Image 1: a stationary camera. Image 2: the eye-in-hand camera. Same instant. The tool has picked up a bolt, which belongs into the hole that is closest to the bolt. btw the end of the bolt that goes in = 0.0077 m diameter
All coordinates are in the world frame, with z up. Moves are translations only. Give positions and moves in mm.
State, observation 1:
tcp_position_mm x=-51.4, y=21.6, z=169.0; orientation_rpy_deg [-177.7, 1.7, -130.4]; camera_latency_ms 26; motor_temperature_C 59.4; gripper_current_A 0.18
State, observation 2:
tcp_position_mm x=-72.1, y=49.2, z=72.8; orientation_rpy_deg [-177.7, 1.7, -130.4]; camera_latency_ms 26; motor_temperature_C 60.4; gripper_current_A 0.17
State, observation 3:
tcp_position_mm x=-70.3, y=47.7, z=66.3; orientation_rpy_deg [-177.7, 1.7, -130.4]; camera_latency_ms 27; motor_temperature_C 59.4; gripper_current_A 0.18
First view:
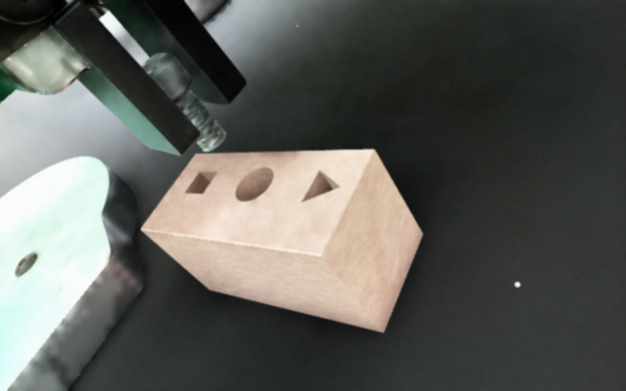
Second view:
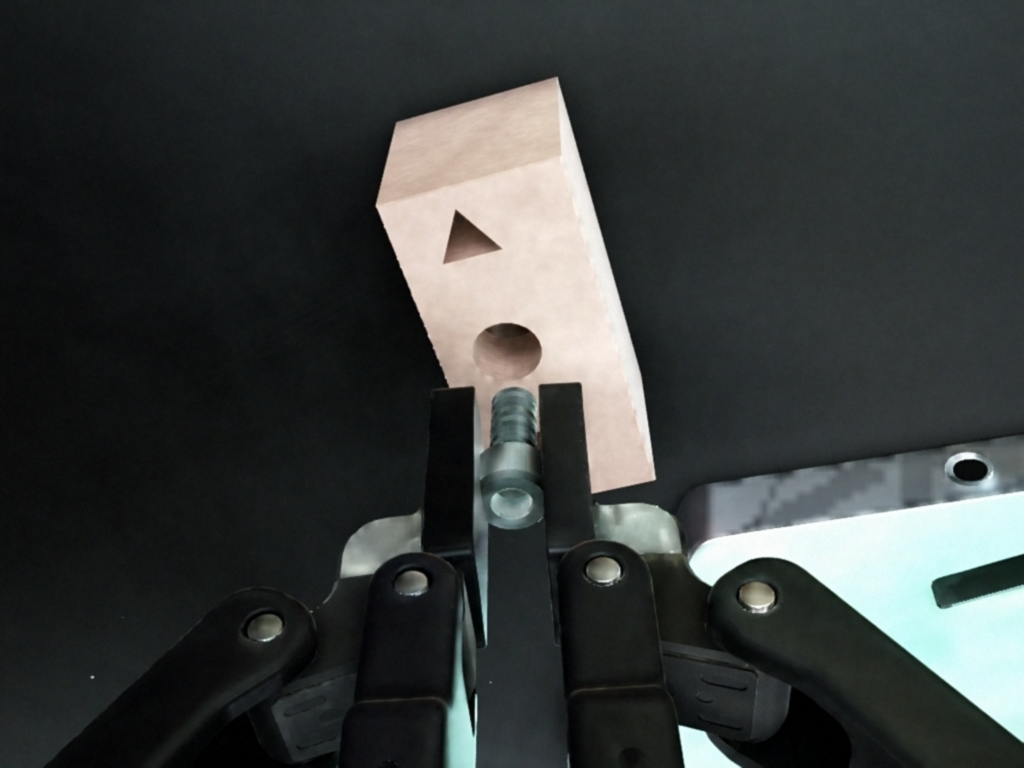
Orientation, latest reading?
[-177.7, 1.7, -130.4]
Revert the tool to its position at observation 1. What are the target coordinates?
x=-51.4, y=21.6, z=169.0
